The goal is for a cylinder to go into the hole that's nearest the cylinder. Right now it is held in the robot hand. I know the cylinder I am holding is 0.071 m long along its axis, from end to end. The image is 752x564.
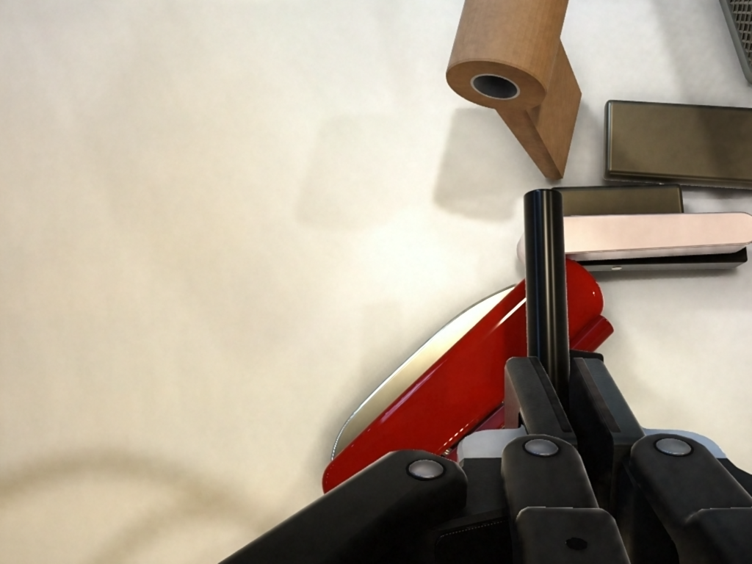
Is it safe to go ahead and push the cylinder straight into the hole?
No. Tilt the cylinder's rear end 13.9° left, pivoting on its leading end. Move the cylinder 16.1 mm left and 1.7 mm closer to the camera. Then slide it straight in.

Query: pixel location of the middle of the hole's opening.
[495, 87]

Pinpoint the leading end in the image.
[542, 194]

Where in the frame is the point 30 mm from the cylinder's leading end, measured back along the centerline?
[547, 326]

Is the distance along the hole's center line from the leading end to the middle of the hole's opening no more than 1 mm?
no

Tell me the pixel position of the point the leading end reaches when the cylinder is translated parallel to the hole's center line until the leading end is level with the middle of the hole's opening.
[563, 104]

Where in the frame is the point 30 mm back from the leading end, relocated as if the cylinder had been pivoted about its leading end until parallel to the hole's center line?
[513, 322]
